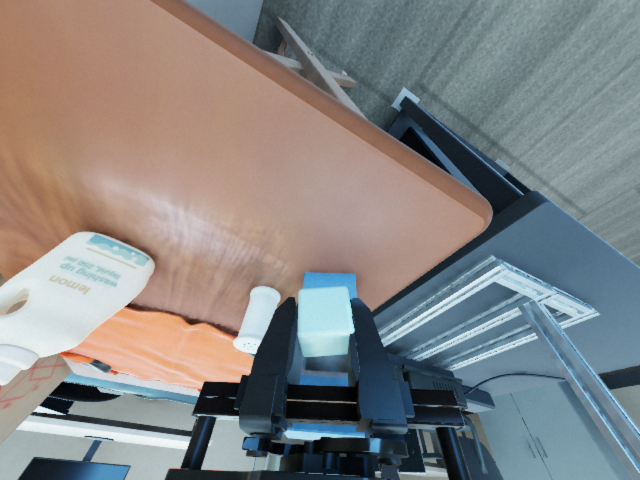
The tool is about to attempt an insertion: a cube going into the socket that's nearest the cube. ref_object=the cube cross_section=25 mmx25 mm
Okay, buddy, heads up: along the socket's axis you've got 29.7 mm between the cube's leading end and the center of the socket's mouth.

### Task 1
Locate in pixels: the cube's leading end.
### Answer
(325, 332)
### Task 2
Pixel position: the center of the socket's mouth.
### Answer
(327, 346)
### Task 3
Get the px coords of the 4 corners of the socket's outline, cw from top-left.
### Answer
(307, 324), (349, 326), (350, 373), (302, 369)
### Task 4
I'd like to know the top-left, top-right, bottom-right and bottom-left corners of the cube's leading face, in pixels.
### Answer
(303, 312), (345, 309), (352, 354), (302, 358)
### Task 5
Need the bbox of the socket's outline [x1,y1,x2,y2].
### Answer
[302, 324, 350, 373]
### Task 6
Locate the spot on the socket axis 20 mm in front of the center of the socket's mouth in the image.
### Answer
(326, 332)
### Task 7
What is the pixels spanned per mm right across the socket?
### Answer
1.6
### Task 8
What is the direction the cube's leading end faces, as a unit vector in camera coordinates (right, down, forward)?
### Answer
[0.04, 0.73, 0.68]
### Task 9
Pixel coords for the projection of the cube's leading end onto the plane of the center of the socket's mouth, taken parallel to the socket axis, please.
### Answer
(326, 354)
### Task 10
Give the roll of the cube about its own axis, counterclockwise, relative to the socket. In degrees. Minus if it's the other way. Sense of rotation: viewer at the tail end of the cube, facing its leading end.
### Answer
7
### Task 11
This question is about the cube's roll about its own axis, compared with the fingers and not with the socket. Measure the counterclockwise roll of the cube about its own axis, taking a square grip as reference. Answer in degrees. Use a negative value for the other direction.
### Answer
5
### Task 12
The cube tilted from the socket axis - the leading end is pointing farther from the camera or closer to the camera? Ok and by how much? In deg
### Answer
Farther, 1 degree
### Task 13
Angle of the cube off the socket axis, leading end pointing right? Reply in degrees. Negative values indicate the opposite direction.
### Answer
1
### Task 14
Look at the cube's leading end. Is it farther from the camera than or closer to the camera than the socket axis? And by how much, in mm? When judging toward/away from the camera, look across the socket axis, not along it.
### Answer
Closer, 4.5 mm
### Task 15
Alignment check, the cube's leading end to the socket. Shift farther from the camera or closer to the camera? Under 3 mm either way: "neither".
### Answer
Farther
